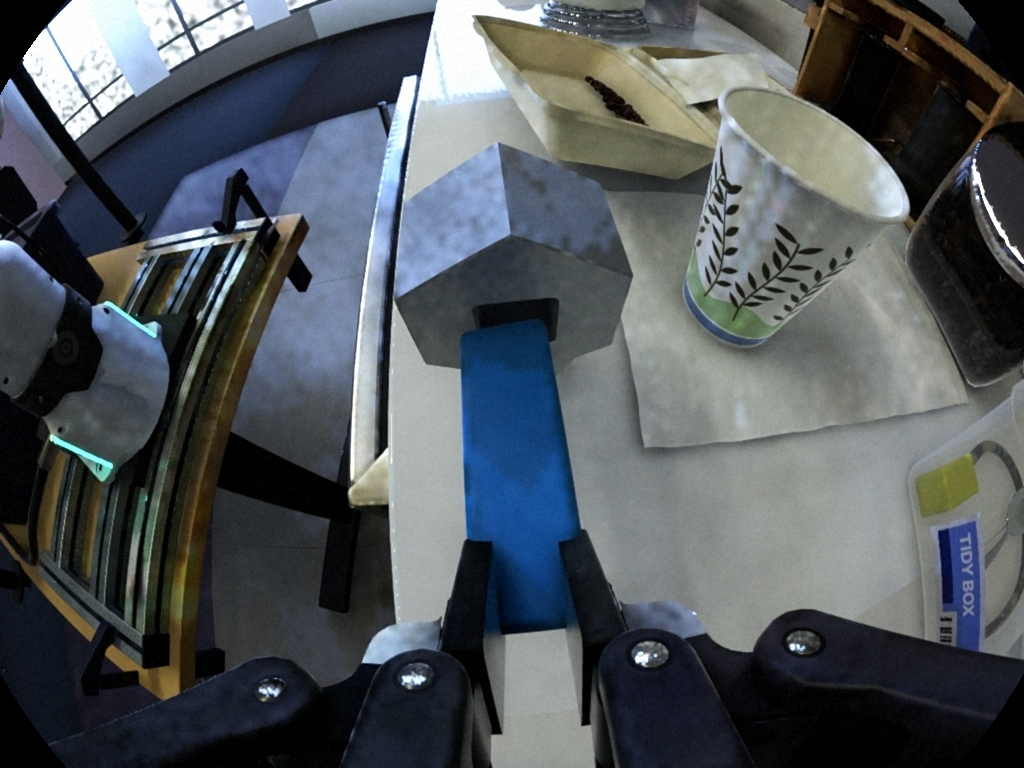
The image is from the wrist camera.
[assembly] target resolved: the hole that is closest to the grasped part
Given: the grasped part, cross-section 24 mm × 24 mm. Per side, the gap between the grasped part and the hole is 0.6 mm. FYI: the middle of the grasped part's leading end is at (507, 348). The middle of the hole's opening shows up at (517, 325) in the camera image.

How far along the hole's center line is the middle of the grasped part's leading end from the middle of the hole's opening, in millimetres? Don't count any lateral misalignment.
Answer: 8.1 mm
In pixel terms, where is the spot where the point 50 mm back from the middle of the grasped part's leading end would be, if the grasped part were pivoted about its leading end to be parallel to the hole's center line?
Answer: (525, 520)
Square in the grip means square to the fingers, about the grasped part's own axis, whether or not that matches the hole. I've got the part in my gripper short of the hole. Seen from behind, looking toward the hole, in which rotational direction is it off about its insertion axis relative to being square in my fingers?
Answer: Counter-clockwise
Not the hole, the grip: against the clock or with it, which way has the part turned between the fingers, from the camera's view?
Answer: against
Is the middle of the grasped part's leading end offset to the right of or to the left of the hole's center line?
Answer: Left
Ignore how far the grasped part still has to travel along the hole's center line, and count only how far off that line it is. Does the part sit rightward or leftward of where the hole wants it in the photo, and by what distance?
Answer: Leftward, 3.6 mm
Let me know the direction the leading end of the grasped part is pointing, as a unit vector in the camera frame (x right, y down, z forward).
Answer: [-0.09, -0.82, 0.56]
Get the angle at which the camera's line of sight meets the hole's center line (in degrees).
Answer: 57°
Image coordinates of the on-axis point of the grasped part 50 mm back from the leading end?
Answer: (525, 514)
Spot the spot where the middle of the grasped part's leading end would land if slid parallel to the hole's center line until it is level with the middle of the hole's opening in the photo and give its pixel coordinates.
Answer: (505, 325)
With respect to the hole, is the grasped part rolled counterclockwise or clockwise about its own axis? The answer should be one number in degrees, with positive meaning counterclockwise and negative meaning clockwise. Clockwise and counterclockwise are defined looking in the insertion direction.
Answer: 5
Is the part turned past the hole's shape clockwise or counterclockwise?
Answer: counterclockwise
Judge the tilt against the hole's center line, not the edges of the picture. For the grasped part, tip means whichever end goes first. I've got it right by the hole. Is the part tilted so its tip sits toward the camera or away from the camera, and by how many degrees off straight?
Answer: Tip away from the camera, 10°
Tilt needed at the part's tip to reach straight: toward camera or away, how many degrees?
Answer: Toward, 10°
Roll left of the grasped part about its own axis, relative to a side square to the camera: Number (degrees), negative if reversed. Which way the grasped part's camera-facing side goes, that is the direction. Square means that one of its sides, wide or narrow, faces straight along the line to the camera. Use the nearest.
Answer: 5
